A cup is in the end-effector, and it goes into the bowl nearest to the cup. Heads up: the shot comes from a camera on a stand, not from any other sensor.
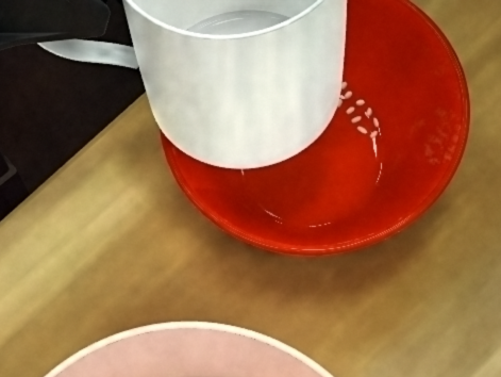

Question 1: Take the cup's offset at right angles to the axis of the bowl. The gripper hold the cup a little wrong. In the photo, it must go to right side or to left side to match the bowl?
Right side
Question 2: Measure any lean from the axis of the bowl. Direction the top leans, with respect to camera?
Away from the camera.
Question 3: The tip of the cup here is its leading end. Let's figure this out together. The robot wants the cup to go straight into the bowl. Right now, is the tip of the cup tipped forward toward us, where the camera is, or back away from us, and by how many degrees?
Forward toward us, 6 degrees.
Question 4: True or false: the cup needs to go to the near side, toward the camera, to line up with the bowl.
True
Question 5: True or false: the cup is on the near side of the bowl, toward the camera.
False
